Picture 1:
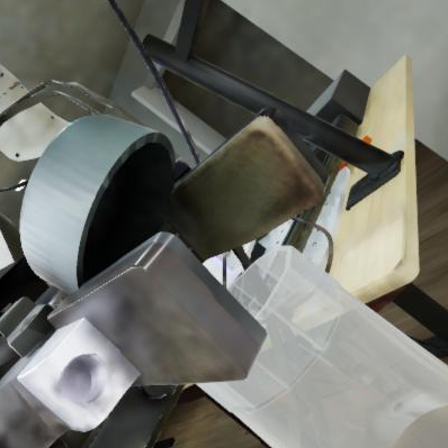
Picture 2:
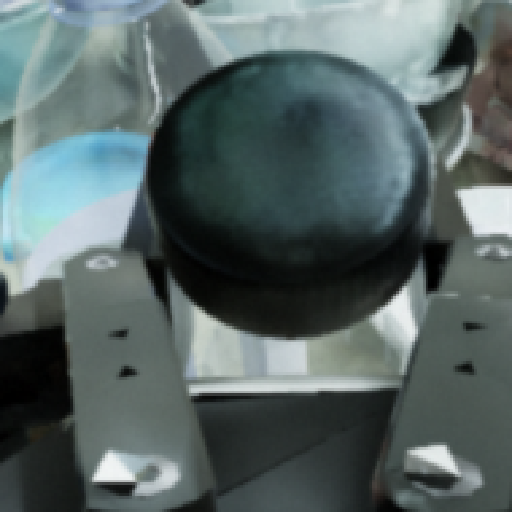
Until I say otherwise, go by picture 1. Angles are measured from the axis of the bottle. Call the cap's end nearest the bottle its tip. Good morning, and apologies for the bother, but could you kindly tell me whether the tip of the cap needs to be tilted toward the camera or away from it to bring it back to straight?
Away
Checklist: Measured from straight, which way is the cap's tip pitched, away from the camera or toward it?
The tip is pitched 17° toward the camera.
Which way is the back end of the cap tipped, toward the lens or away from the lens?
Away from the lens
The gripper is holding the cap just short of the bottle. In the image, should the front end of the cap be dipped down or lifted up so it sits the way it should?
down
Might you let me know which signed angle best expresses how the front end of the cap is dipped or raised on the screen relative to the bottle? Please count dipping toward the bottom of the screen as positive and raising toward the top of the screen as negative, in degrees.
-14°
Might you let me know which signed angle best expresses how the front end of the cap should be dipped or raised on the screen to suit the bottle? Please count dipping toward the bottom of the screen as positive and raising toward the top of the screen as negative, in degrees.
+14°
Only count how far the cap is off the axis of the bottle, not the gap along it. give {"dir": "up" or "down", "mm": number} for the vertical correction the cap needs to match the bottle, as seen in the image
{"dir": "down", "mm": 0.7}
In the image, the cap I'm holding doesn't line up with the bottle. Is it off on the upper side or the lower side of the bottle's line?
upper
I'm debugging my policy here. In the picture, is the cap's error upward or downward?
Upward
